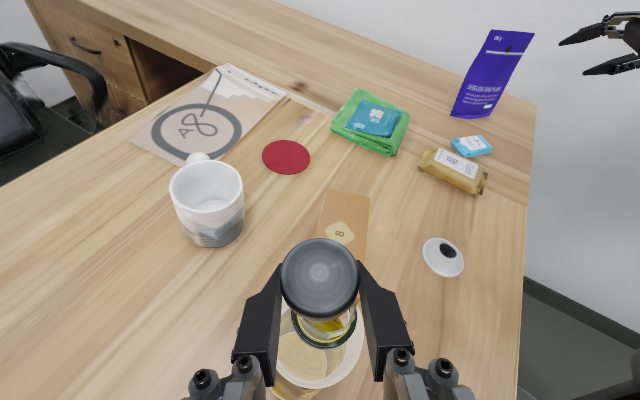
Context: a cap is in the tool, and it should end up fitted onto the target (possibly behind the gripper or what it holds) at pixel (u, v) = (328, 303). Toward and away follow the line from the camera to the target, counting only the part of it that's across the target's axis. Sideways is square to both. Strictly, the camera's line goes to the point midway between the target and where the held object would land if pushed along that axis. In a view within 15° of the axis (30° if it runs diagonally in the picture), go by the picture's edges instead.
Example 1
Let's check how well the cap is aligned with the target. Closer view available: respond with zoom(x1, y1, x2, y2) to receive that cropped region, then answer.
zoom(240, 220, 380, 360)
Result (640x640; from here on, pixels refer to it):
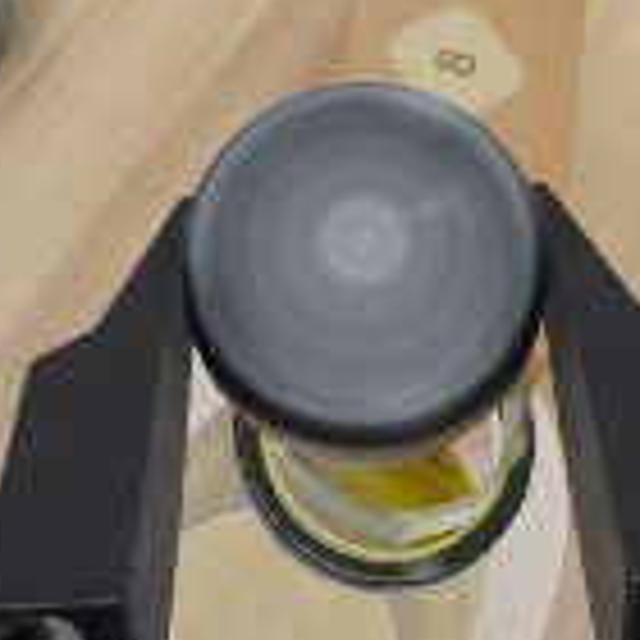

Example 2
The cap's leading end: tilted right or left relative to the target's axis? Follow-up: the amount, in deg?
7° right

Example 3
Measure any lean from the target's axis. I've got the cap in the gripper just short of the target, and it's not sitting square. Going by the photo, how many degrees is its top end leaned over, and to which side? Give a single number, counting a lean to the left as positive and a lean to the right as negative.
7°

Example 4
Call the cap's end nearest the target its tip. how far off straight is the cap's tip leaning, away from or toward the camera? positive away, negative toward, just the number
+10°

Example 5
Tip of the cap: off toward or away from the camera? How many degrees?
Away, 10°
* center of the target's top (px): (404, 380)
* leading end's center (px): (365, 277)
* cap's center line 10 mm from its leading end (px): (363, 250)
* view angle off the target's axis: 22°
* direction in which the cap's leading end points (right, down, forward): [0.02, 0.53, 0.85]
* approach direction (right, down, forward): [-0.16, 0.61, 0.78]
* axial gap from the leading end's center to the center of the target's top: 27 mm
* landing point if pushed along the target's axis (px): (331, 361)
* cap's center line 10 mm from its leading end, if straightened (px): (379, 241)
